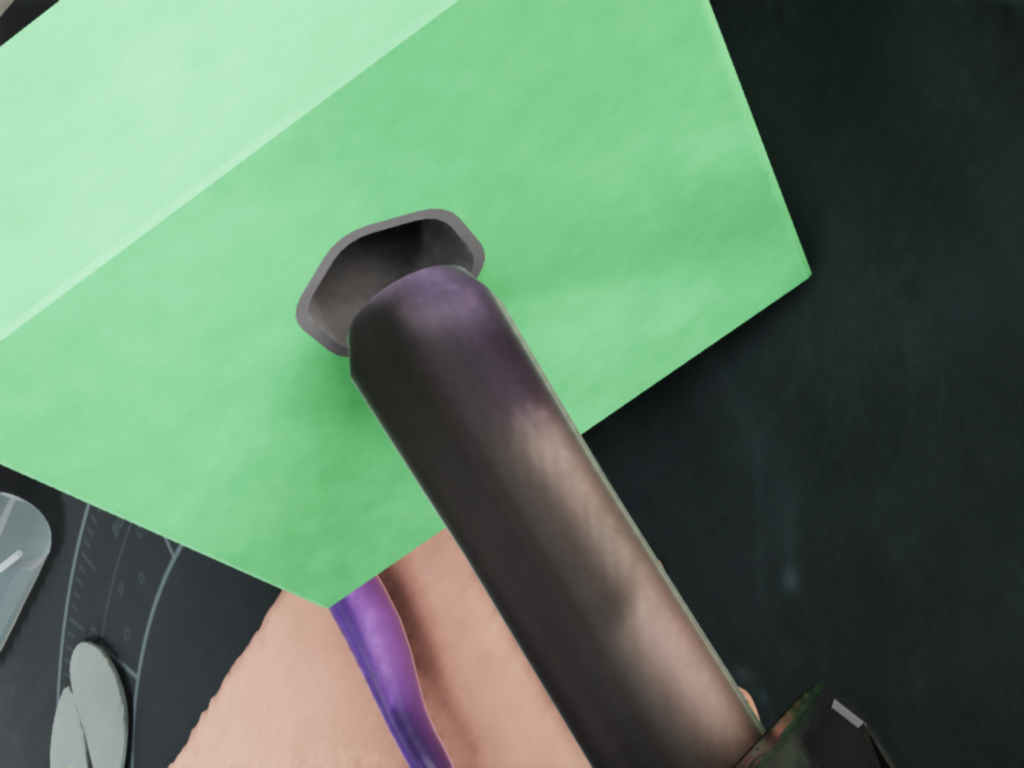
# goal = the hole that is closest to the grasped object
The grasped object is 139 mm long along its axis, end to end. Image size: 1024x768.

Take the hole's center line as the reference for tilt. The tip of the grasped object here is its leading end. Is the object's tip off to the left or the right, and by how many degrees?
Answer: The left, 2°
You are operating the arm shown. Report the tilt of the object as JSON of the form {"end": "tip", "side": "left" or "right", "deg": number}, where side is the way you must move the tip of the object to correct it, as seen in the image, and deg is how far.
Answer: {"end": "tip", "side": "right", "deg": 2}
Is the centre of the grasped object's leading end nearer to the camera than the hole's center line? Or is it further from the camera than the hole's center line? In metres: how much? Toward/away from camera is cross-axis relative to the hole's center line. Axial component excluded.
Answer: 0.0024 m nearer
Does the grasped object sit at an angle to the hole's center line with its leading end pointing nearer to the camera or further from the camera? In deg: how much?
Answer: 9° nearer
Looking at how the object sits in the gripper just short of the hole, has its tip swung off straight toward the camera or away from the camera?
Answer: Its tip has swung 9° toward the camera.
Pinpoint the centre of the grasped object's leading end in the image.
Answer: (404, 302)
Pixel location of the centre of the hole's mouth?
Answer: (392, 286)
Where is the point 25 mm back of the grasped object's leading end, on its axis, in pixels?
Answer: (513, 478)
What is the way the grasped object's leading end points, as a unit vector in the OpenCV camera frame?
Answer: [-0.50, -0.78, 0.38]
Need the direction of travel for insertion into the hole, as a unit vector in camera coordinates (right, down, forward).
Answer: [-0.44, -0.73, 0.52]
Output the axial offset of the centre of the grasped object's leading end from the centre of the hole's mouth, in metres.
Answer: 0.0047
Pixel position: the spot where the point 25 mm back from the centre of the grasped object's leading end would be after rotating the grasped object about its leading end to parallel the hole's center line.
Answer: (499, 469)
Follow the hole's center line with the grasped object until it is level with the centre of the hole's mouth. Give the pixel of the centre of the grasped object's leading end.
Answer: (388, 273)
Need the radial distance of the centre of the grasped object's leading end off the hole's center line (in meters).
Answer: 0.0024
